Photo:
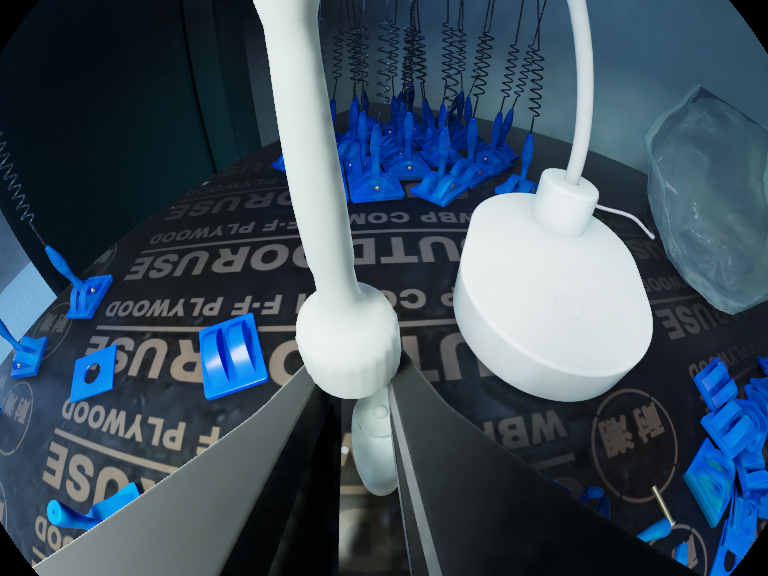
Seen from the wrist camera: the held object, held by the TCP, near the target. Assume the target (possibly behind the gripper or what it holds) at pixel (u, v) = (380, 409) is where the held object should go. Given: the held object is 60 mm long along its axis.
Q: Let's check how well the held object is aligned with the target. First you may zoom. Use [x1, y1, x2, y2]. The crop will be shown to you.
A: [230, 220, 510, 500]
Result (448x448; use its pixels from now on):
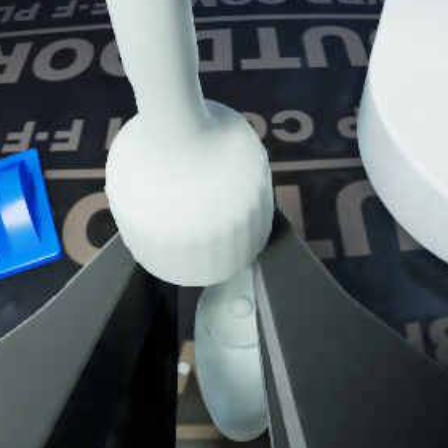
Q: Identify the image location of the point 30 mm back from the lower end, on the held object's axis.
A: (152, 20)
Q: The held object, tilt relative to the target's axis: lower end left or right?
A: Right
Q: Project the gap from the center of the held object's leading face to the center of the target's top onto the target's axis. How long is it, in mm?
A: 26 mm
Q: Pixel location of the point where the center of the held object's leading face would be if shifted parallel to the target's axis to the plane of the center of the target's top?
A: (211, 298)
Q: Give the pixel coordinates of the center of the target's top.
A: (241, 303)
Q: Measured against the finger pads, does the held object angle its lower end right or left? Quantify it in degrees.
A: 0°
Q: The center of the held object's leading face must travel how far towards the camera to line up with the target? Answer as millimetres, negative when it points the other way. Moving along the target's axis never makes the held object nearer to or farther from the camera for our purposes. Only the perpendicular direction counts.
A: +1
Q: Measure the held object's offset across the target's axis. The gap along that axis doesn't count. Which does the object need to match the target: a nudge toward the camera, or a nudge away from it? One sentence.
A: It needs a nudge toward the camera.
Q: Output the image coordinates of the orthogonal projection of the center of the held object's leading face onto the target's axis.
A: (238, 222)
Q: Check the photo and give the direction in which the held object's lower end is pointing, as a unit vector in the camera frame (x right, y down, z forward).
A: [0.02, 0.63, 0.78]
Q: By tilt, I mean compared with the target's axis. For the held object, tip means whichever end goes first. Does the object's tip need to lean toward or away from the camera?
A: It needs to lean toward the camera.
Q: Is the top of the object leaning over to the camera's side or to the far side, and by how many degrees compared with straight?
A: To the camera's side, 5 degrees.
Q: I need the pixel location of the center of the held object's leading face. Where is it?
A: (196, 215)
